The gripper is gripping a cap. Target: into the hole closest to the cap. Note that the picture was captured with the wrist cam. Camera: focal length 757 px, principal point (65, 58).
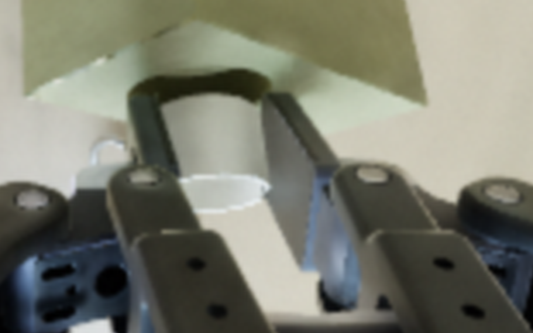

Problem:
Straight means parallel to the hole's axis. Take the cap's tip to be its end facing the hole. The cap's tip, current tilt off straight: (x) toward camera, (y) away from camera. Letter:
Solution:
y
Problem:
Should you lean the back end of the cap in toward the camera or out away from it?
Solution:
away
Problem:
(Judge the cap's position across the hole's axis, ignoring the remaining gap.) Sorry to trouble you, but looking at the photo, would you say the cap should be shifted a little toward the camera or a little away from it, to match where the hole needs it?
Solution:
toward
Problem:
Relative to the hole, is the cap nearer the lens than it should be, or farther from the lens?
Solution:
Farther
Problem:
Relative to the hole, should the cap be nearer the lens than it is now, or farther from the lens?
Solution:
Nearer
